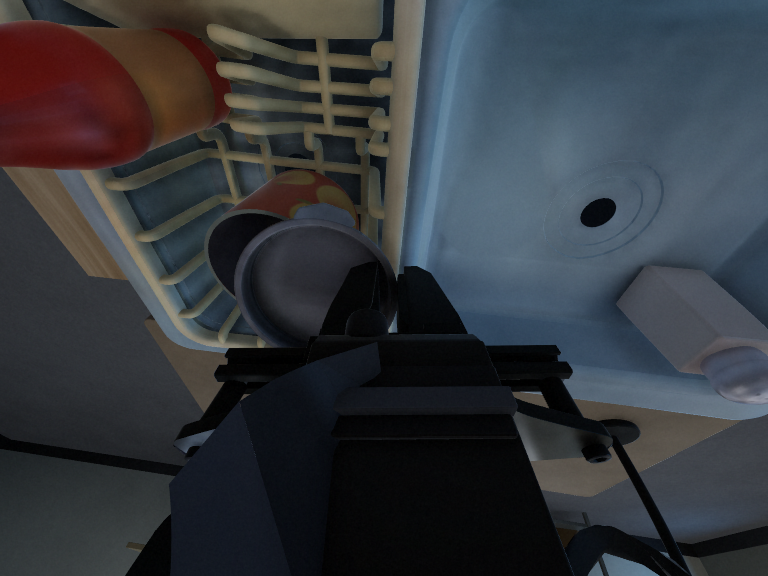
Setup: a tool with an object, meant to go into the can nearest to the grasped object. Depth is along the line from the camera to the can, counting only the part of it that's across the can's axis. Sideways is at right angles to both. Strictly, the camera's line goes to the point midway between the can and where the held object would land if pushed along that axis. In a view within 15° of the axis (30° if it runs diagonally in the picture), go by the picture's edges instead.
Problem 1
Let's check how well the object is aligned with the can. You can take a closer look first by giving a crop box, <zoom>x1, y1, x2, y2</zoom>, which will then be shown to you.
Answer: <zoom>90, 0, 540, 450</zoom>
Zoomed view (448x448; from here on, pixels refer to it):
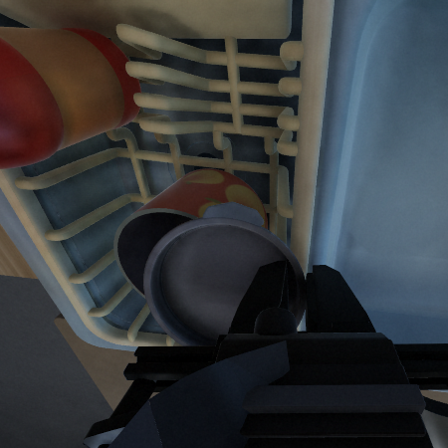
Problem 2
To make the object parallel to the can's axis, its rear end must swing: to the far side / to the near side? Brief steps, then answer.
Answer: Leading end at (230, 288)
10 mm back along its center line: (226, 299)
If it were straight, that would be at (223, 303)
The difference has a component of 4.6 px to the near side
At about 1.74 px/mm, that's 4.6 / 1.74 = 2.6 mm
Its rear end leans asin(2.6 / 10) = 15° that way, so its leading end points to the far side
Answer: far side
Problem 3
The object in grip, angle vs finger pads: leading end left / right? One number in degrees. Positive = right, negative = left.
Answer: -2
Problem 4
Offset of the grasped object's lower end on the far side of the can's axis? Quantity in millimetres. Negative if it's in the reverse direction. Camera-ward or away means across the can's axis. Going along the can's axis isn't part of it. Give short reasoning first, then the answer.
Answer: Leading end at (230, 288), can at (182, 272)
Gap along the axis ≈ 9.8 mm
Pushed straight in, it lands at (236, 274)
Its miss has a component of 23.3 px to the near side
Scale that way ≈ 1.58 px/mm
Offset = 23.3 / 1.58 = 14.7 mm
Answer: -14.7
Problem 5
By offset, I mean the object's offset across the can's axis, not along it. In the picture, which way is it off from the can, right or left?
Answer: right
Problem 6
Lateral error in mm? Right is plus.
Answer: 21.4 mm
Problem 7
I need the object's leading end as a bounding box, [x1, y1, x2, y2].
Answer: [160, 220, 297, 342]
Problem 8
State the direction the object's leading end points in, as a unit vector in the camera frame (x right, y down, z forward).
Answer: [-0.03, -0.44, 0.90]
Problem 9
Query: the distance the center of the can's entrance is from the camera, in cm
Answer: 14.1 cm
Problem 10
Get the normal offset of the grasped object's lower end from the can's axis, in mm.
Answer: 26.0 mm
